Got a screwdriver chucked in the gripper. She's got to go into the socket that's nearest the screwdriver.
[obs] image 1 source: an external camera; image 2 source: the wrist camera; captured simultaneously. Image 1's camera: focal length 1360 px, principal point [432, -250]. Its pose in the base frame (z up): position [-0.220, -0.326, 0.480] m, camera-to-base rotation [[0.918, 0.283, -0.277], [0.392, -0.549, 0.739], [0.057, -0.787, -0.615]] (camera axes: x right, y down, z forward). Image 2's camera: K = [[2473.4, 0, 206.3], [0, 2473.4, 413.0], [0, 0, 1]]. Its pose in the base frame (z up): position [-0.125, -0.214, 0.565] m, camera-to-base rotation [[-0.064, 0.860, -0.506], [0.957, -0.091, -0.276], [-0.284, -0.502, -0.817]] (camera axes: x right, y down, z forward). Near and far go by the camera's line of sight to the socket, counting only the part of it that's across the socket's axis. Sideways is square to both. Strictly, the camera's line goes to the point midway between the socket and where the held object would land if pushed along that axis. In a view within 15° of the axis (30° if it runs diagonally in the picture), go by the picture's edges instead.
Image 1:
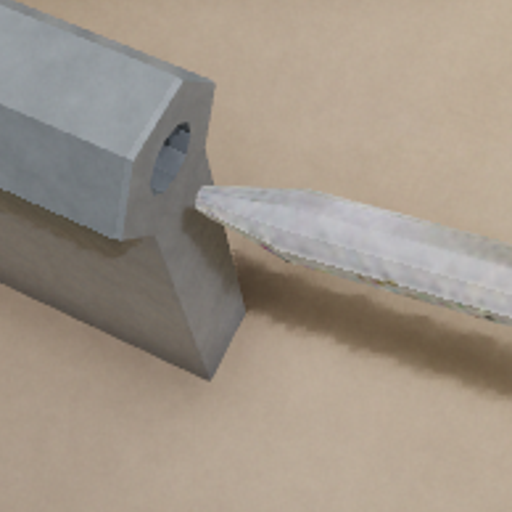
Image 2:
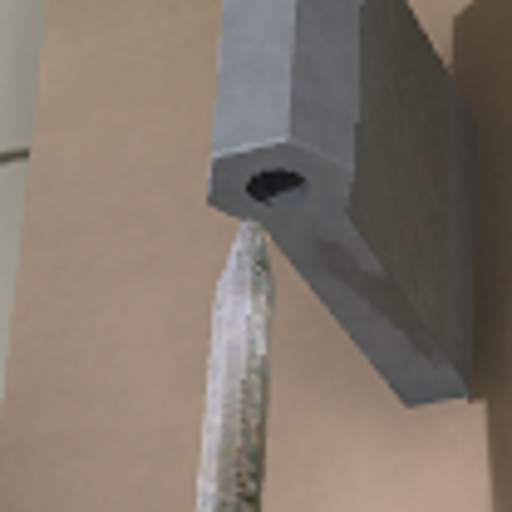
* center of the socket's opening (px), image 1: [170, 158]
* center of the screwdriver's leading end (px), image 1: [201, 198]
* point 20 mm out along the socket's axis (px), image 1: [391, 252]
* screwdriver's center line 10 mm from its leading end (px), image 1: [314, 229]
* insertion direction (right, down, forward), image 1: [-0.92, -0.28, 0.28]
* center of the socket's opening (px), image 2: [279, 188]
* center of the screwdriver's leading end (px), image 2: [250, 226]
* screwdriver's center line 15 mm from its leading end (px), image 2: [241, 347]
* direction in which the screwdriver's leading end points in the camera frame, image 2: [0.06, -0.77, 0.64]
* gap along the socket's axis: 4 mm
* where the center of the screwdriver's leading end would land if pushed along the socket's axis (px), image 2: [253, 188]
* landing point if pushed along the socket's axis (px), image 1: [154, 177]
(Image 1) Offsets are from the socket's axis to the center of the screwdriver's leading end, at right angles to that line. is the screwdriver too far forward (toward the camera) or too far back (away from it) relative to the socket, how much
too far forward, 2 mm
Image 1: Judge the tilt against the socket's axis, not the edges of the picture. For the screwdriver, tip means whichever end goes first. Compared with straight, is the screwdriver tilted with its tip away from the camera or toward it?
It's tilted with its tip away from the camera.
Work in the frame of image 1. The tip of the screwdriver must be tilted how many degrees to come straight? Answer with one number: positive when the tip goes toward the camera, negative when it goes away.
+7°
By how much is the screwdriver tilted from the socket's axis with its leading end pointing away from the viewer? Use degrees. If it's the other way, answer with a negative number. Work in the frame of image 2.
9
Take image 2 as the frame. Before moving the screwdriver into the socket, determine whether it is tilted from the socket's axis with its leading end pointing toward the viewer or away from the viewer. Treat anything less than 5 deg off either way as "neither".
away
